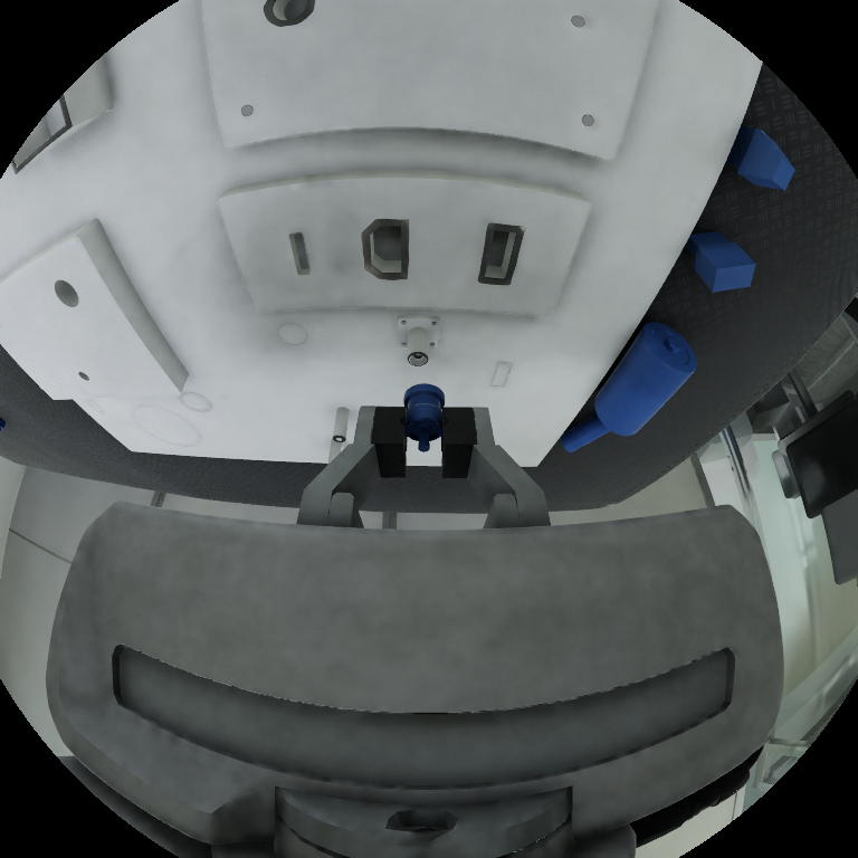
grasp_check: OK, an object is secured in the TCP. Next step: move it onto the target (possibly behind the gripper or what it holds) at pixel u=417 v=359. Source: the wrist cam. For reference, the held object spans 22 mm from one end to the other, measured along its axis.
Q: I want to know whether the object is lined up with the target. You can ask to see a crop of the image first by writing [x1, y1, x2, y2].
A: [330, 310, 520, 500]
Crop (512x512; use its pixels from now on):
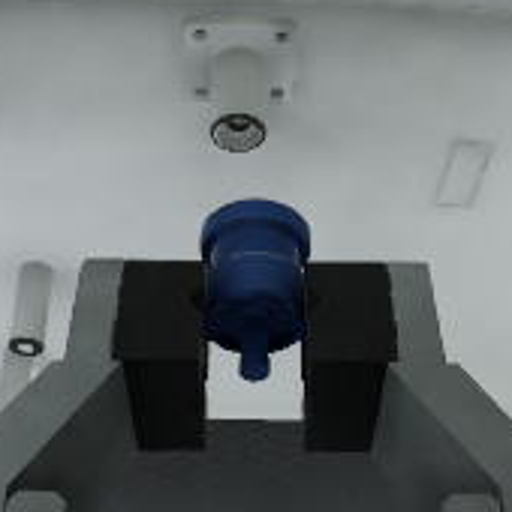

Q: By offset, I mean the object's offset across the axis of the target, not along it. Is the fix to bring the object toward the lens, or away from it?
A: Away from the lens, 3.1 mm.

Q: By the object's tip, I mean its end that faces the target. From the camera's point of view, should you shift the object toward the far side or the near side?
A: The far side

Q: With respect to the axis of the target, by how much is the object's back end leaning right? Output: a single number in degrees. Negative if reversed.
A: 0

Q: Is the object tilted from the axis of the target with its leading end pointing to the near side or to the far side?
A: far side

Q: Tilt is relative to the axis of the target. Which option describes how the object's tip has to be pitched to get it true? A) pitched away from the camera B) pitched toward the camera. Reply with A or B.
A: B
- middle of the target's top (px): (238, 135)
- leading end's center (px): (255, 234)
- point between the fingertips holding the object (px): (255, 287)
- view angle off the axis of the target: 48°
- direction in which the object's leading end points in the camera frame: [0.00, -0.81, 0.59]
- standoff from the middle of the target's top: 20.2 mm
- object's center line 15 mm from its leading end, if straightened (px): (255, 332)
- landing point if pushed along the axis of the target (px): (255, 121)
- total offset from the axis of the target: 4.0 mm
